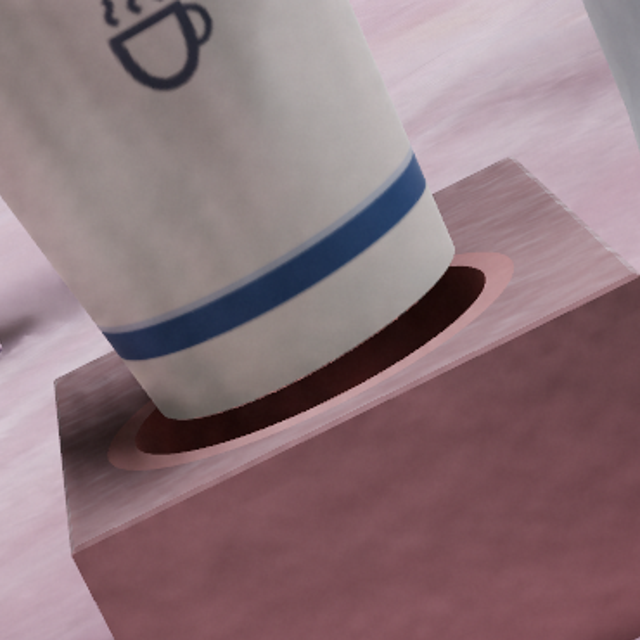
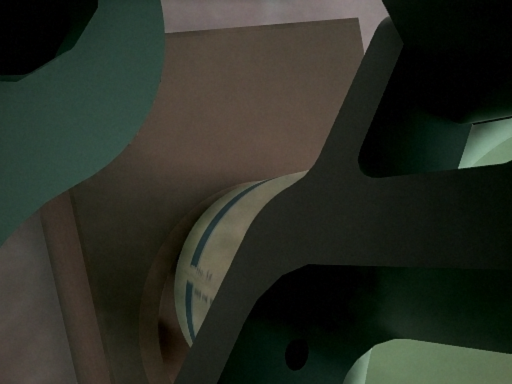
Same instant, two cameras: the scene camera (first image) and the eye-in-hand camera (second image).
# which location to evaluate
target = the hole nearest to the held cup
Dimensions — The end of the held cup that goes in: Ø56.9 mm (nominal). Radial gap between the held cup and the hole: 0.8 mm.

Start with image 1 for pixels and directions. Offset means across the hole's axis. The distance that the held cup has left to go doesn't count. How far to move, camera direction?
8 mm toward the camera.

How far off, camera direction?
8 mm too far from the camera.

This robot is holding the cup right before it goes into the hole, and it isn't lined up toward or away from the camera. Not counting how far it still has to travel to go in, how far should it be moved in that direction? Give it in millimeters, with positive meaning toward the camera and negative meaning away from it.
+8 mm

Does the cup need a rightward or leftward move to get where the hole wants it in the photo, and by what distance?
Leftward, 2 mm

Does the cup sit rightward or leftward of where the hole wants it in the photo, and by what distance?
Rightward, 2 mm

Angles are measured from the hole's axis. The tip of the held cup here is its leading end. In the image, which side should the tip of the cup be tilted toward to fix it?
Left

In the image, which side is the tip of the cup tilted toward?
Right
